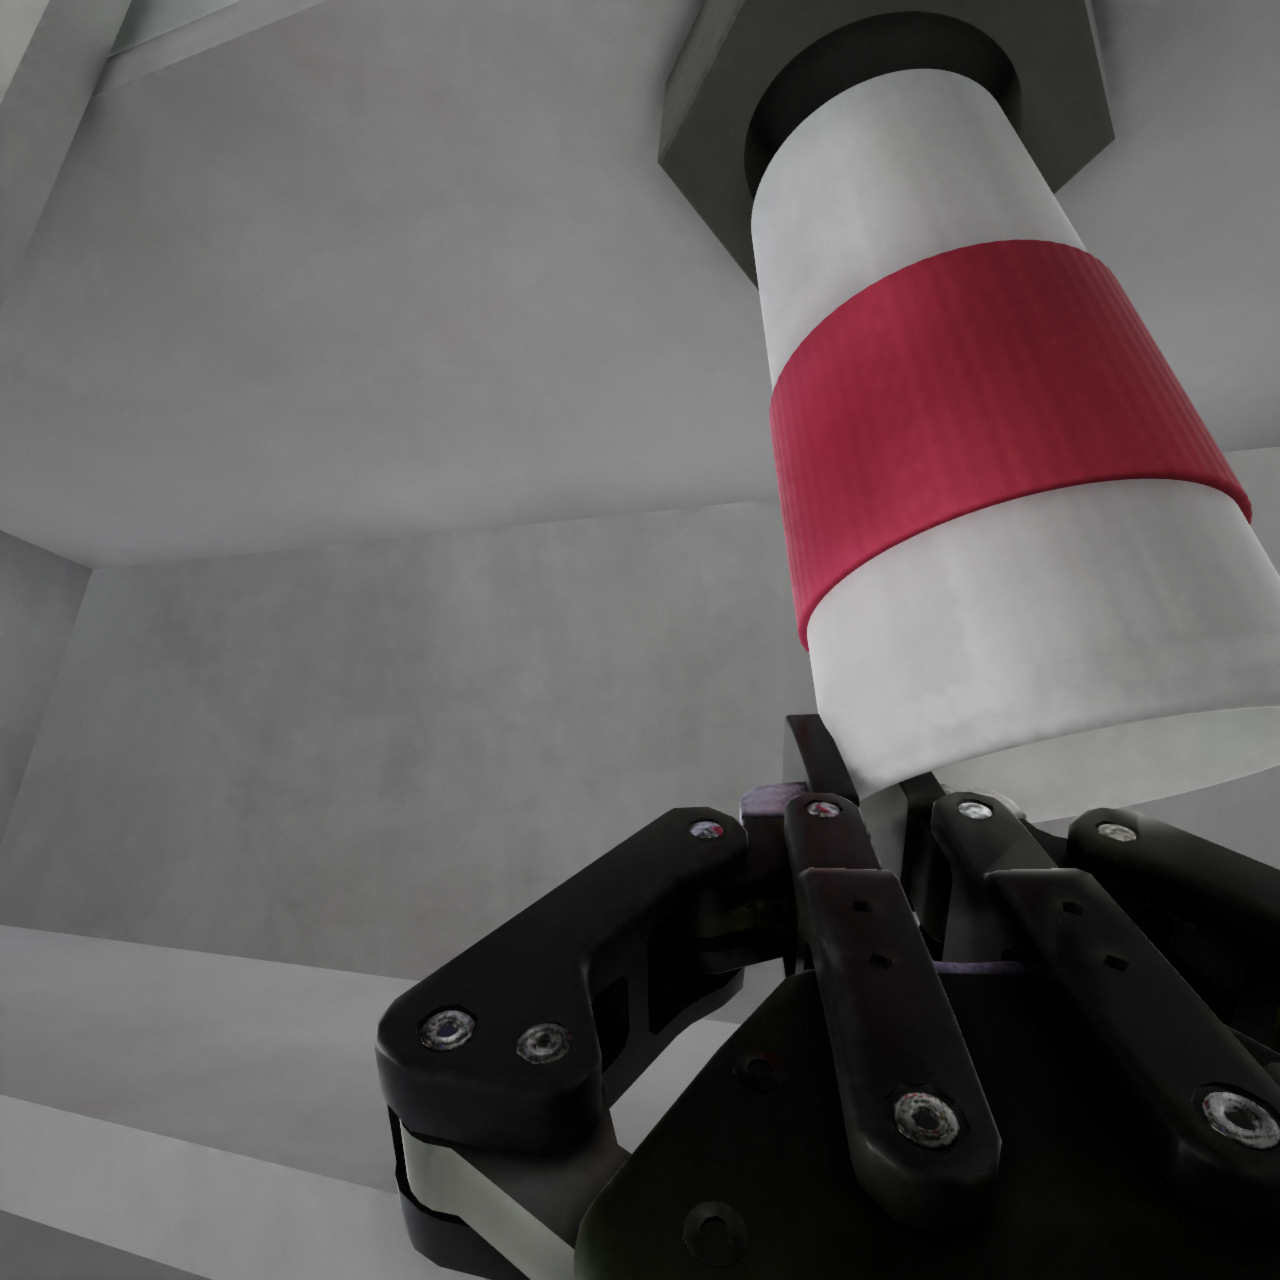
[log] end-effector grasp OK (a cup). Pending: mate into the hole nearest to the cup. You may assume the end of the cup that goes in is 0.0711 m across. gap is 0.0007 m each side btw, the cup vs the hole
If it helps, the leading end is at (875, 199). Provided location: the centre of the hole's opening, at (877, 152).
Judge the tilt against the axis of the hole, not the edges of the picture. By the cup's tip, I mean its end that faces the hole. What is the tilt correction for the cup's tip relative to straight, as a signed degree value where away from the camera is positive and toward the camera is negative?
-1.6°
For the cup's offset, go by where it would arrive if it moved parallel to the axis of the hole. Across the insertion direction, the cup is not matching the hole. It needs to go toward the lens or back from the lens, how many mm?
Toward the lens, 0.6 mm.
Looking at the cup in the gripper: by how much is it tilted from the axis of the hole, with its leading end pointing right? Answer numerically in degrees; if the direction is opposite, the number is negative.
-11.9
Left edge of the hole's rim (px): (745, 176)
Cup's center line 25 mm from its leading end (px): (897, 266)
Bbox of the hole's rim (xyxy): [744, 11, 1022, 255]
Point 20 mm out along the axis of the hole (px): (878, 208)
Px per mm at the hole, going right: 3.9
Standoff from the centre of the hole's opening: 16.1 mm
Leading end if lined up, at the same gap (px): (877, 197)
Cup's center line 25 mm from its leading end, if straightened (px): (876, 273)
